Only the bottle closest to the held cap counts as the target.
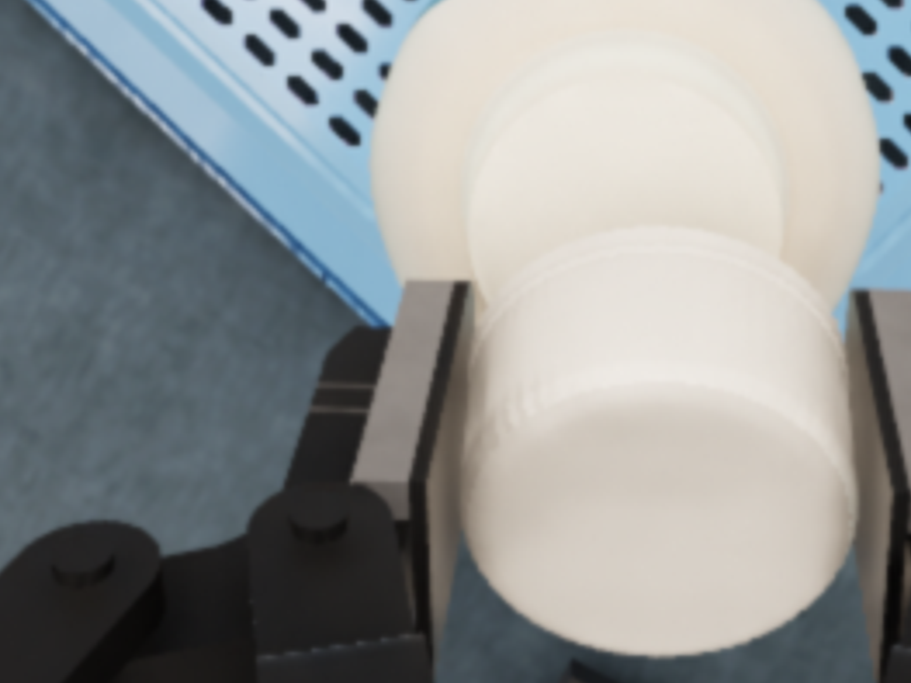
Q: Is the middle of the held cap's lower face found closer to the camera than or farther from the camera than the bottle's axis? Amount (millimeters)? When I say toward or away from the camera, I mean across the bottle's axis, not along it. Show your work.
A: Leading end at (657, 376), bottle at (625, 231)
Gap along the axis ≈ 9.5 mm
Pushed straight on, it lands at (655, 348)
Its miss has a component of 117.4 px farther from the camera
Scale that way ≈ 8.84 px/mm
Offset = 117.4 / 8.84 = 13.3 mm
So: 13.3 mm farther

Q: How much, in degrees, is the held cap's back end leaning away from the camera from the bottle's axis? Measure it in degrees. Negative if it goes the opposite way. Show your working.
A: If it were straight, the held cap would be seen about 19° from end-on
It's seen about 42° from end-on
Its back end leans 42 - 19 = 23° farther from the camera, so its leading end points closer to the camera
So: 23
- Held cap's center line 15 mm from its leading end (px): (658, 481)
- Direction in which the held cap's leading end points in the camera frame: [0.02, -0.51, 0.86]
